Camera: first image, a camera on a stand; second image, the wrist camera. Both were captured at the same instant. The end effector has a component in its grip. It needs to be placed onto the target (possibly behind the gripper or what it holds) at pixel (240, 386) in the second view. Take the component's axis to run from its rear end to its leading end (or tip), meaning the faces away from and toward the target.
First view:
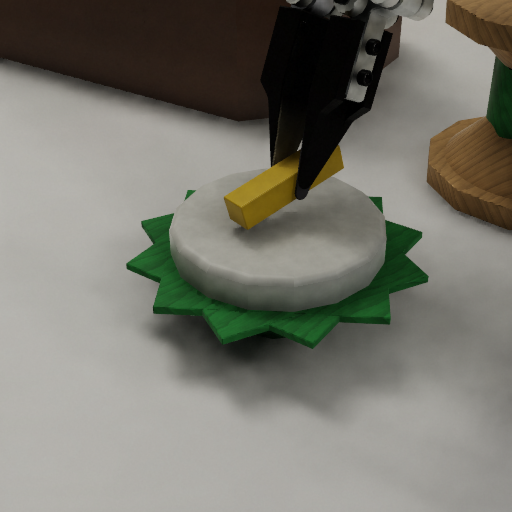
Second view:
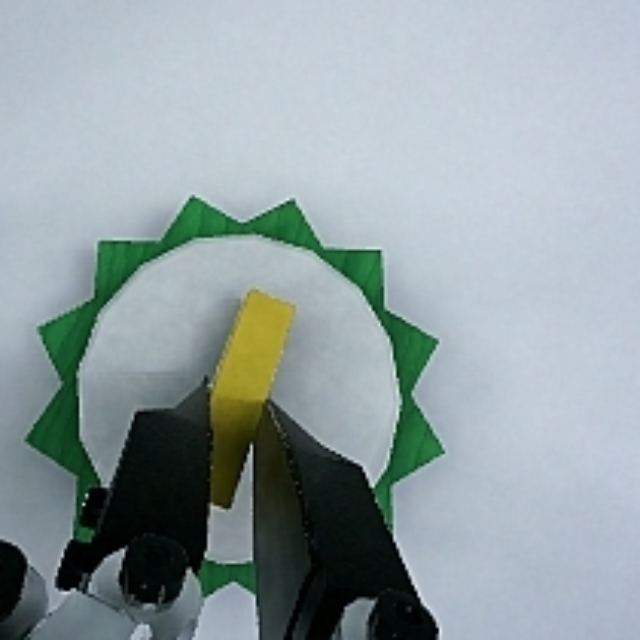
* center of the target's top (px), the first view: [278, 216]
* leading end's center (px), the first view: [288, 193]
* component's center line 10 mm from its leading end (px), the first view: [282, 170]
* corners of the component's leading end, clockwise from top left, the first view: [229, 219], [325, 158], [345, 168], [247, 231]
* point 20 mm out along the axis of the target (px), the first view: [278, 166]
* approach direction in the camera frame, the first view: [0.01, 0.83, 0.56]
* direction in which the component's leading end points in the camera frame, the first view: [0.23, 0.76, 0.60]
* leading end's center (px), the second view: [232, 399]
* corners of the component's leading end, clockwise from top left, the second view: [241, 303], [285, 321], [221, 512], [169, 492]
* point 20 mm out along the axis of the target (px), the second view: [245, 382]
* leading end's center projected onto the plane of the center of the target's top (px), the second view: [231, 400]
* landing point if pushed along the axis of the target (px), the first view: [287, 214]
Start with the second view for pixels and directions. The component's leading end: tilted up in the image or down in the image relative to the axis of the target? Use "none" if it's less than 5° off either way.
down
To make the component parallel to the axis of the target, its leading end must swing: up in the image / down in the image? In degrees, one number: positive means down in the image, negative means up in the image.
-11
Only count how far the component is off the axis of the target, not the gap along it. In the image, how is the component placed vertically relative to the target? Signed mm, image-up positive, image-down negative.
-3.0 mm
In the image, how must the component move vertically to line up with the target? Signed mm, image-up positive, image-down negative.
+3.0 mm
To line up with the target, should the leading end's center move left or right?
right
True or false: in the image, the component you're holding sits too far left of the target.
True
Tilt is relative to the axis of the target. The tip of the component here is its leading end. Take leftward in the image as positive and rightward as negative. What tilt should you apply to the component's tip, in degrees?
-9°
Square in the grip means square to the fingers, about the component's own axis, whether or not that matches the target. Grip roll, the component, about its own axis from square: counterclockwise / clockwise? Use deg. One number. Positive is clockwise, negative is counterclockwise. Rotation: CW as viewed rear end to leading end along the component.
8
